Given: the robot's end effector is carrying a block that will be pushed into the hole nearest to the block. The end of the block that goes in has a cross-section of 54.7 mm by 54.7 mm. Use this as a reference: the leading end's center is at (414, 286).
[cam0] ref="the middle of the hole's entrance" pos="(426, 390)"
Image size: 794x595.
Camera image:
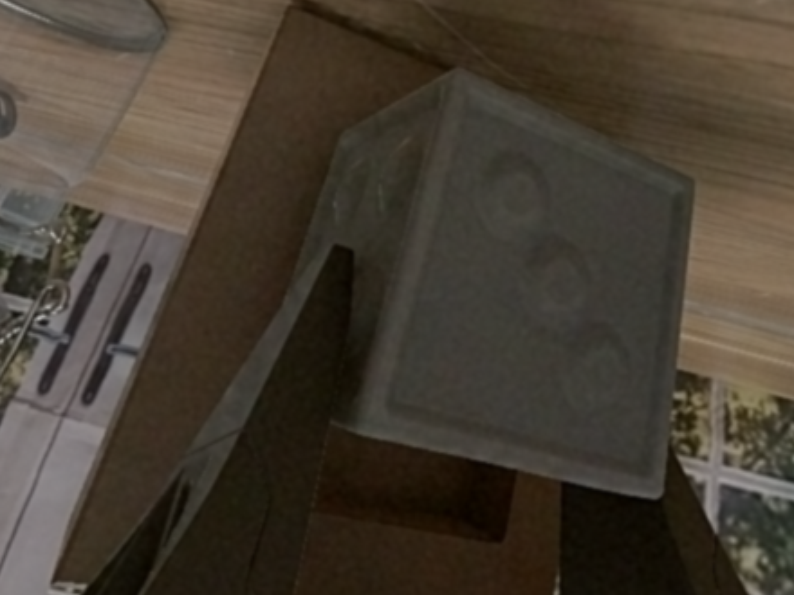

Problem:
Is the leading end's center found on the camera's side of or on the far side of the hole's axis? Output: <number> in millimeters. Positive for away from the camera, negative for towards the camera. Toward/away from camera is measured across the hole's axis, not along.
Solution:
-11.0
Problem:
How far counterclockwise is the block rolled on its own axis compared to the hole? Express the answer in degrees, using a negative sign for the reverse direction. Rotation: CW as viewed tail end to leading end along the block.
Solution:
0
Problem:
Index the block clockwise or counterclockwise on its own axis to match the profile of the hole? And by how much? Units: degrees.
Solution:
0°
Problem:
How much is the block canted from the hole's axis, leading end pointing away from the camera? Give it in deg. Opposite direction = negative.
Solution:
-5
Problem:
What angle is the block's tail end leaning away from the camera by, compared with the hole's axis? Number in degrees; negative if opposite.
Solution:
+5
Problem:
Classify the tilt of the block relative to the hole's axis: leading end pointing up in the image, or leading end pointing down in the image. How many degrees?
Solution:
up, 1°
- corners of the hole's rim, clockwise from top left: (352, 239), (548, 301), (503, 545), (269, 504)
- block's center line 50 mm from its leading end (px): (543, 282)
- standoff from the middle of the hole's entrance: 13.6 mm
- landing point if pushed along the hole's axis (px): (394, 288)
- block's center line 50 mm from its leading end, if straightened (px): (521, 275)
